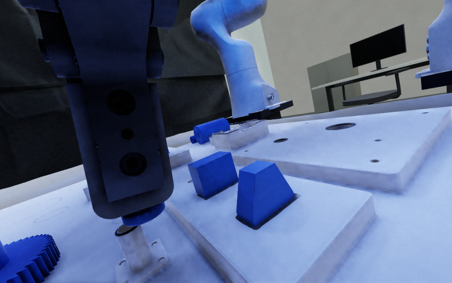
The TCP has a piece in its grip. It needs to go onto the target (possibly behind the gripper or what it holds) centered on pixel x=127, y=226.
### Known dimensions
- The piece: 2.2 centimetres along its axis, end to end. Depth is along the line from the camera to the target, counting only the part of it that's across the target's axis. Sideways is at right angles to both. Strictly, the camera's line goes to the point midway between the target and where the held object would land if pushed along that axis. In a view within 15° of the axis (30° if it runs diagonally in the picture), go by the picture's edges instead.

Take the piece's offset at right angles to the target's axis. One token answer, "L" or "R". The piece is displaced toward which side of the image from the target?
R
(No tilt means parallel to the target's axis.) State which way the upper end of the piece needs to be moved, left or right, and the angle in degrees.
Left, 3 degrees
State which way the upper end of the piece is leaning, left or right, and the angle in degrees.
Right, 3 degrees
